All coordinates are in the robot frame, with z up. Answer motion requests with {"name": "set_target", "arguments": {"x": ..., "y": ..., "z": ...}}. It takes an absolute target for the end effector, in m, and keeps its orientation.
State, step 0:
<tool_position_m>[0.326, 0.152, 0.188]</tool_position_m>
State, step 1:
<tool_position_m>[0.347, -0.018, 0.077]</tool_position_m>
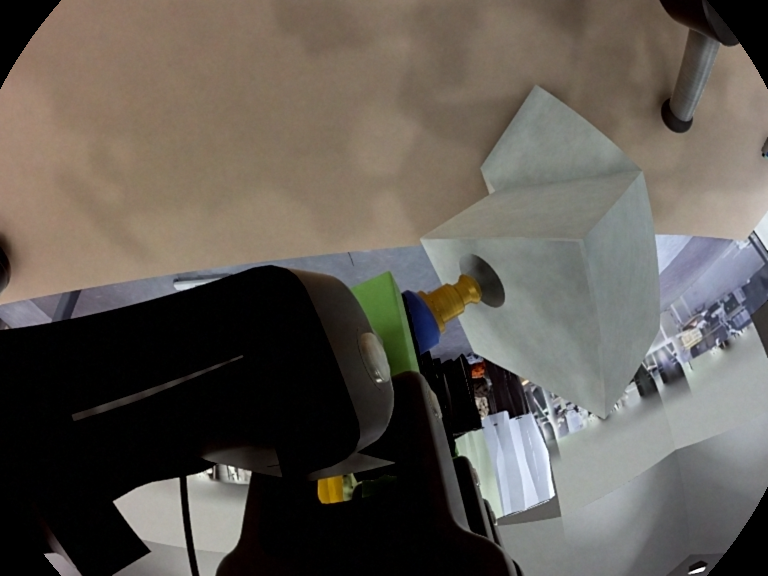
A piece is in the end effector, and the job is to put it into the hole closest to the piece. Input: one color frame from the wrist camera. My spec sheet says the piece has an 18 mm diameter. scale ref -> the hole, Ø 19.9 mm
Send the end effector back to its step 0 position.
{"name": "set_target", "arguments": {"x": 0.326, "y": 0.152, "z": 0.188}}
